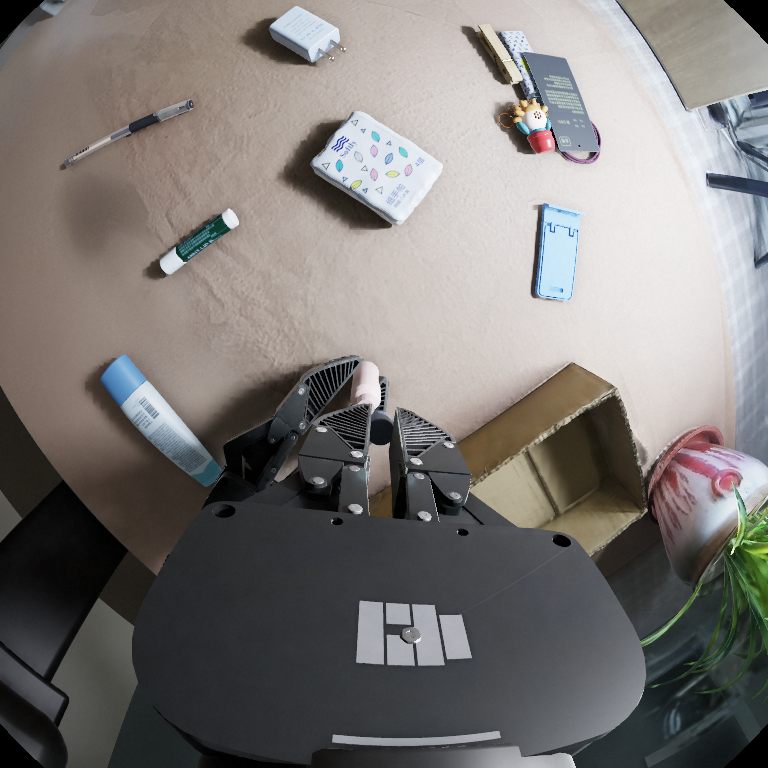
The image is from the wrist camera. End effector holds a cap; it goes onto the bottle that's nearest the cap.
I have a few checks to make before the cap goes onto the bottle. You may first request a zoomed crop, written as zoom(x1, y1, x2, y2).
zoom(330, 370, 430, 470)
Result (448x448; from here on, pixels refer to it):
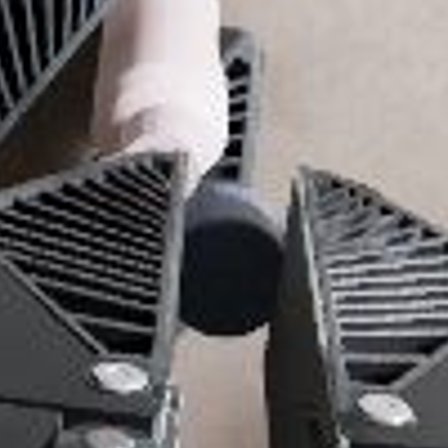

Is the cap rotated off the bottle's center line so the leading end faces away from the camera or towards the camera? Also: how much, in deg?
7° away

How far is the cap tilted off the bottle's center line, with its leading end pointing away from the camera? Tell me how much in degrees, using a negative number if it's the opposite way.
7

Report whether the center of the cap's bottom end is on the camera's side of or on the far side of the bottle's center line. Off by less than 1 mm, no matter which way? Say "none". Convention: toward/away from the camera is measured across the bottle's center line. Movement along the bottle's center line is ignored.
camera's side

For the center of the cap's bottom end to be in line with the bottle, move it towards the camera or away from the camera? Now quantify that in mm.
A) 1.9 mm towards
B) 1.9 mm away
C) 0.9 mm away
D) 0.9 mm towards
B

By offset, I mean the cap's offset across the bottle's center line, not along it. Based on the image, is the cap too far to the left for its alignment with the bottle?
No

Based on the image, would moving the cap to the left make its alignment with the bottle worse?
No

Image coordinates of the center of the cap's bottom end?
x=224, y=240

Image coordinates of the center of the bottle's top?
x=158, y=171

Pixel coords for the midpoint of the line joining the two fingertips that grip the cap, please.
x=226, y=263

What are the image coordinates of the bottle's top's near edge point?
x=157, y=133

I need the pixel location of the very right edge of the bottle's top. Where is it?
x=200, y=170

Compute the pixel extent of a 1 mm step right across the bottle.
7.1

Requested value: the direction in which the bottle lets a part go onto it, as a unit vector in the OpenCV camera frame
[-0.04, -0.34, 0.94]

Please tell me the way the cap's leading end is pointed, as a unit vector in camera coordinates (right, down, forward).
[-0.02, -0.22, 0.98]

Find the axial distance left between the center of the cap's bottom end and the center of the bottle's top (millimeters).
26.2

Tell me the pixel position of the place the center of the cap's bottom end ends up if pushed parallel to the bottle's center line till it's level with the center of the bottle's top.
x=219, y=157

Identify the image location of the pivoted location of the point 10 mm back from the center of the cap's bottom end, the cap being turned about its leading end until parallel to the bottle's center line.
x=226, y=277
